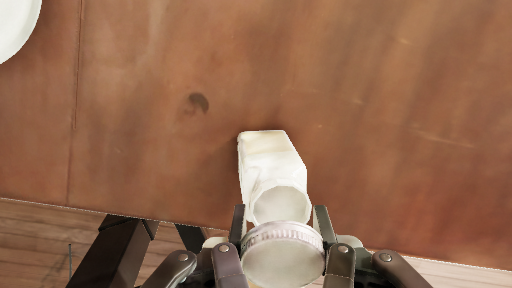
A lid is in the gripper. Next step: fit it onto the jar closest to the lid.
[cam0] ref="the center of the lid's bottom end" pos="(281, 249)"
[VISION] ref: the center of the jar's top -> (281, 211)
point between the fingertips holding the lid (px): (279, 216)
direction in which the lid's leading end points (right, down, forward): [0.00, -0.57, 0.82]
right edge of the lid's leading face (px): (324, 243)
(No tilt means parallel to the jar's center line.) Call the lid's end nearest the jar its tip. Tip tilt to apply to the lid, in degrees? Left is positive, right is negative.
+9°
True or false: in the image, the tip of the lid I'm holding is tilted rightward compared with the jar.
True
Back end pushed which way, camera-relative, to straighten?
Toward the camera.
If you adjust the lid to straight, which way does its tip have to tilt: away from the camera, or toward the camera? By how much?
Away from the camera, 13 degrees
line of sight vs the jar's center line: 32°
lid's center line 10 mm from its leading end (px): (282, 266)
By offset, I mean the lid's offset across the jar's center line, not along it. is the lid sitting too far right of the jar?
no
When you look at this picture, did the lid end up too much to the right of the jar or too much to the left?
left
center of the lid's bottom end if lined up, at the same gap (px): (292, 247)
